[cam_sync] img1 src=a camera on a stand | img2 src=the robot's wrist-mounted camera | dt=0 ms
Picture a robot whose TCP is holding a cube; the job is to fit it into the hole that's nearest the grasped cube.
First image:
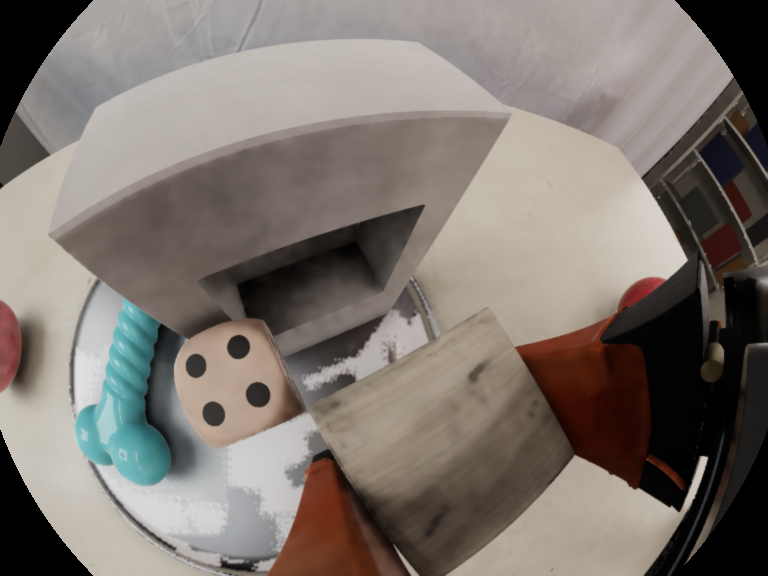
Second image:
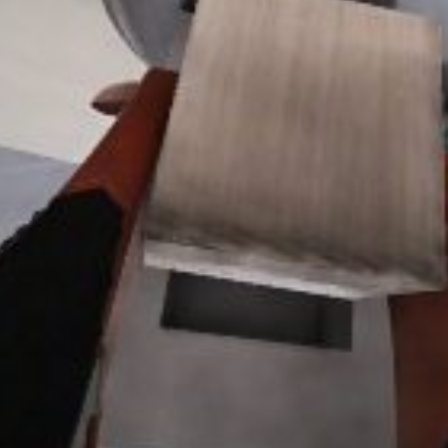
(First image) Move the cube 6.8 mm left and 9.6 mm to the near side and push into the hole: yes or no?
No. Swing the cube's rear end 3° left and 2° to the far side, pivoting on its leading end. Then make that move, and slide it straight in.
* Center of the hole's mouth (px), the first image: [319, 288]
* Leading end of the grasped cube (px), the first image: [387, 371]
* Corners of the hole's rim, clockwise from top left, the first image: [196, 280], [426, 203], [382, 291], [255, 343]
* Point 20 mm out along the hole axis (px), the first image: [350, 354]
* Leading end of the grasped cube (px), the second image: [264, 173]
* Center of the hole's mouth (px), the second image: [268, 233]
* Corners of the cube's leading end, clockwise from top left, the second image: [189, 64], [363, 99], [352, 299], [142, 264]
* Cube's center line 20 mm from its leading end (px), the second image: [281, 152]
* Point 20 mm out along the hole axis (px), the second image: [287, 219]
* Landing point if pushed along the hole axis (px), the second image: [242, 199]
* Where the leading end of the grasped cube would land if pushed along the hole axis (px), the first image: [345, 288]

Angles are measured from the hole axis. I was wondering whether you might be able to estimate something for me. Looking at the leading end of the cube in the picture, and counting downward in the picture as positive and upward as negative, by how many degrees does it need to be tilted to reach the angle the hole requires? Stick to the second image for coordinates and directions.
+2°
